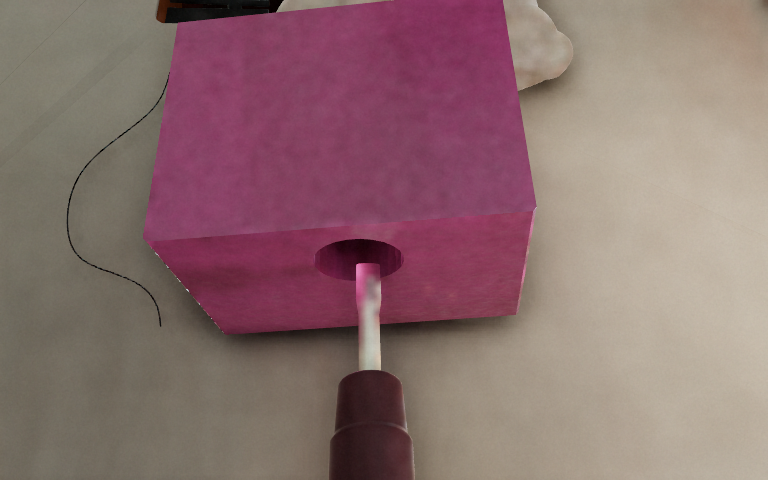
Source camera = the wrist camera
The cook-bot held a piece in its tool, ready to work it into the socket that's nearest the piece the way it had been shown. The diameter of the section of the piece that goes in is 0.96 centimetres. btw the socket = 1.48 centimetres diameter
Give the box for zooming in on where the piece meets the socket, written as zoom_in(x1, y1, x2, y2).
zoom_in(240, 190, 520, 470)
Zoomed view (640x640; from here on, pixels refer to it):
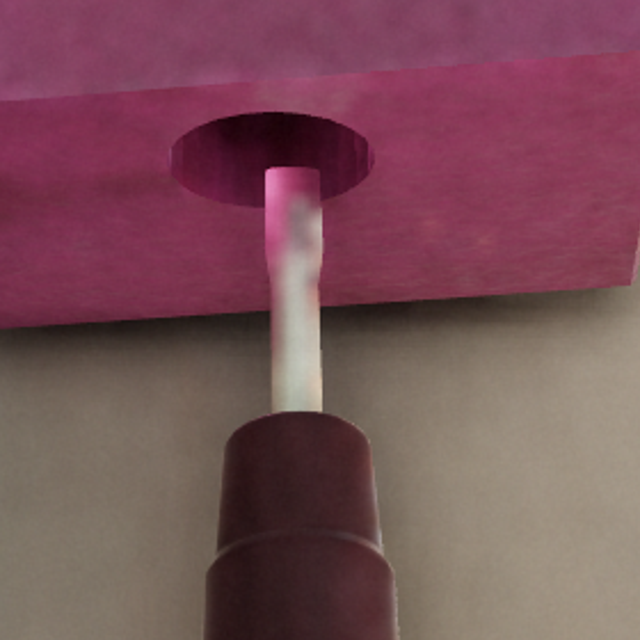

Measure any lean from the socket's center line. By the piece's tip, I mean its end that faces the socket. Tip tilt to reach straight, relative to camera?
12° toward the camera.

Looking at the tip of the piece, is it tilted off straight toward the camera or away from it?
Away

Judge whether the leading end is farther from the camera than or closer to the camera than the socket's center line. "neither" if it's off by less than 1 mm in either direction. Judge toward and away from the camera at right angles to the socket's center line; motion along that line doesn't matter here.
neither
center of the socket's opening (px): (271, 162)
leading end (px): (292, 170)
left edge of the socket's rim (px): (166, 164)
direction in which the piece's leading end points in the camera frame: [-0.03, -0.75, 0.66]

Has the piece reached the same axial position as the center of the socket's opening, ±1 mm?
yes
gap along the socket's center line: 0.0005 m
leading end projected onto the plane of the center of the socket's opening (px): (292, 163)
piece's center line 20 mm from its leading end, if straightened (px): (298, 443)
